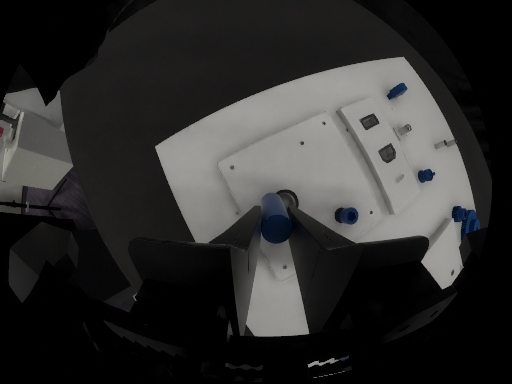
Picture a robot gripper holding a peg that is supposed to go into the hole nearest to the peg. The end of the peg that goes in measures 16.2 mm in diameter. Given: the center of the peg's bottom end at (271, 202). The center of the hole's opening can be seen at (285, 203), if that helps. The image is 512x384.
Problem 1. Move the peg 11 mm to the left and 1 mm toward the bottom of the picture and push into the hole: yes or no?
No. That move goes the wrong way. Tilt the peg's back end 17.9° toward the top of the picture, pivoting on its leading end. Move the peg 11 mm to the right and 1 mm toward the bottom of the picture. Then push it straight in.

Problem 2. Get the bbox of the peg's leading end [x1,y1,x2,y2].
[260, 192, 281, 212]

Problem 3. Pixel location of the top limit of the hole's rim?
(284, 192)

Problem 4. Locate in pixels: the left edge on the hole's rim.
(274, 203)

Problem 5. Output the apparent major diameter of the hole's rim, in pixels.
22 px

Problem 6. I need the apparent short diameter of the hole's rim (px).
21 px

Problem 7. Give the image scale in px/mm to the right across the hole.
1.3

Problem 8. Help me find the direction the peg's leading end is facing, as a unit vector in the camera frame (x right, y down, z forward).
[0.02, -0.21, 0.98]

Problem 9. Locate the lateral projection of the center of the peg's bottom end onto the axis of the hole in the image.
(285, 203)

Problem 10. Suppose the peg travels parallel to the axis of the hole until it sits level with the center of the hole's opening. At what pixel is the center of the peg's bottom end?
(271, 202)

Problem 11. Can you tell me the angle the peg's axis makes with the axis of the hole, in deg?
18.0°
